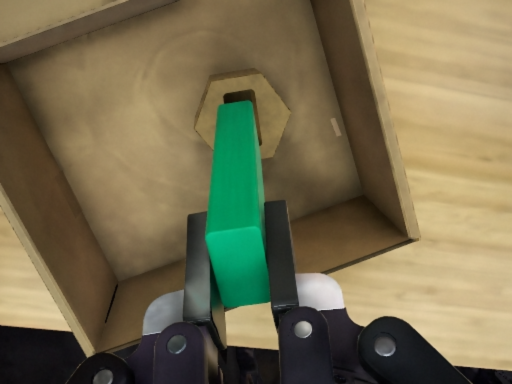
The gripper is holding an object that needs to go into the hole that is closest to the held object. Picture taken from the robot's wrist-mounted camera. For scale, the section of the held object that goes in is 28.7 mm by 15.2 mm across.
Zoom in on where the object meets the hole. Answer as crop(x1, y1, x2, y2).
crop(80, 0, 380, 300)
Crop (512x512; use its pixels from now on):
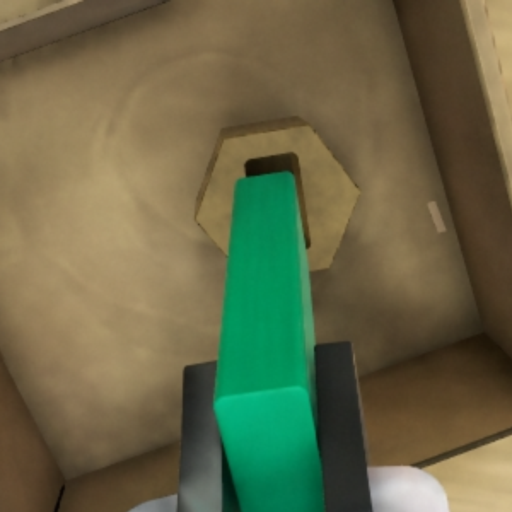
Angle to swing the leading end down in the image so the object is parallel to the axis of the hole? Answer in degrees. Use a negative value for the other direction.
14
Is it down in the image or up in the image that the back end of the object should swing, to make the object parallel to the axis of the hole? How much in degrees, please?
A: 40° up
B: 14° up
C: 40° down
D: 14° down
B
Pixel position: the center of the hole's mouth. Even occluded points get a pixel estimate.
(278, 205)
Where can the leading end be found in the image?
(272, 225)
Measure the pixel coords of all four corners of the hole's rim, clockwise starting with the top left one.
(243, 160), (297, 151), (311, 249), (260, 258)
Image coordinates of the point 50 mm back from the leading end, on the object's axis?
(273, 330)
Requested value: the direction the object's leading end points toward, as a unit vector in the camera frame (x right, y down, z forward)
[-0.03, -0.54, 0.84]
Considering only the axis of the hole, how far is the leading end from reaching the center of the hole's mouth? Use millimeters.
Hard to tell from nearly end-on: about 8 to 33 mm. A look from the side would settle it.
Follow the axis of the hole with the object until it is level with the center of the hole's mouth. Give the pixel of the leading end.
(265, 205)
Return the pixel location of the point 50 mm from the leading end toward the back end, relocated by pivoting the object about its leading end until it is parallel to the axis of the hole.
(291, 275)
